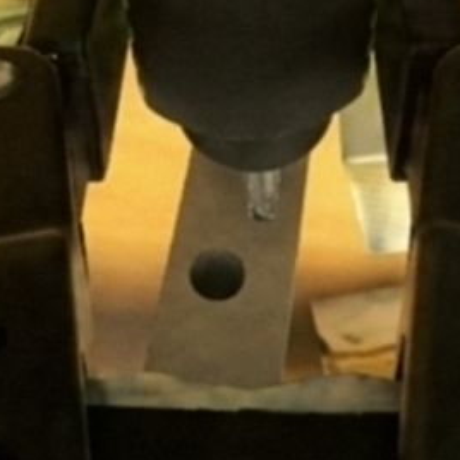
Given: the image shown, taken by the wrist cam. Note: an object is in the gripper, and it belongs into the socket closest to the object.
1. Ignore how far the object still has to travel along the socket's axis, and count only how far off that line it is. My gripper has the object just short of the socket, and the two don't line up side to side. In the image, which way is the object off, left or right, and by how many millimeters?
Right, 7.2 mm
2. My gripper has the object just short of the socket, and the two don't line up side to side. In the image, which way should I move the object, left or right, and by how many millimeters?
Left, 7.2 mm
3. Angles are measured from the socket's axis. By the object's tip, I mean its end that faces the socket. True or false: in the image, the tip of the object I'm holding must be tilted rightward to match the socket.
False
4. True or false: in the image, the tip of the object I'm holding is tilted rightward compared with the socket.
True
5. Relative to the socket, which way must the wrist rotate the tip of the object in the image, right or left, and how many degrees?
Left, 4 degrees
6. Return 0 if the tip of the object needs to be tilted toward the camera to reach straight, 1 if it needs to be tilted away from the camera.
0
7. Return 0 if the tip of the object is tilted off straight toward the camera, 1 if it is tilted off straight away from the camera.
1
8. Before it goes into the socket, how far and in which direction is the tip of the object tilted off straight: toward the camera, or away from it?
7° away from the camera
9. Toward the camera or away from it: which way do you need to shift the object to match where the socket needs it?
Toward
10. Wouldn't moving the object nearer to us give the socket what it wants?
Yes
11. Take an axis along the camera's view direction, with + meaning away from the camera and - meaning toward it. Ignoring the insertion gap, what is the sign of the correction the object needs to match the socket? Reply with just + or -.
-
